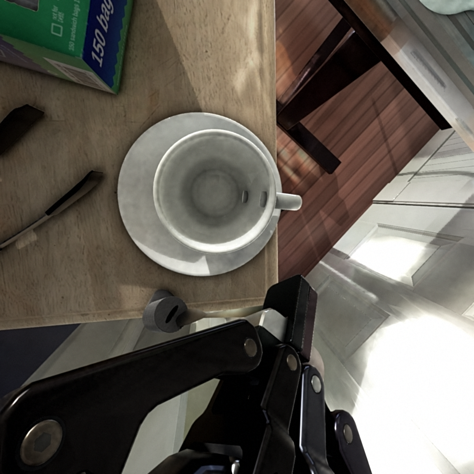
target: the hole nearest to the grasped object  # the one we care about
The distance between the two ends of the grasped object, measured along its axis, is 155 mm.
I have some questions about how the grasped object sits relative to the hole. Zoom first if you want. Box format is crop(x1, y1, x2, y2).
crop(140, 270, 240, 370)
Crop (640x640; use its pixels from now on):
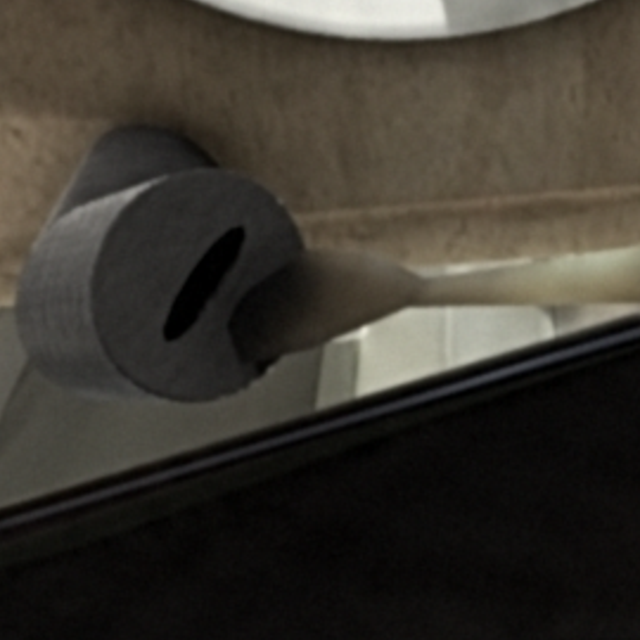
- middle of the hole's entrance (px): [205, 282]
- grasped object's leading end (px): [241, 307]
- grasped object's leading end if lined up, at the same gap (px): [212, 281]
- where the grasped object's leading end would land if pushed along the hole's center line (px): [233, 308]
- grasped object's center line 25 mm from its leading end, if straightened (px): [303, 300]

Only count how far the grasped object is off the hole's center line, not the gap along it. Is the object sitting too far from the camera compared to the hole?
Yes

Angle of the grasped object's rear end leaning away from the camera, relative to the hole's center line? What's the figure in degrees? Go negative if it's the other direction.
0
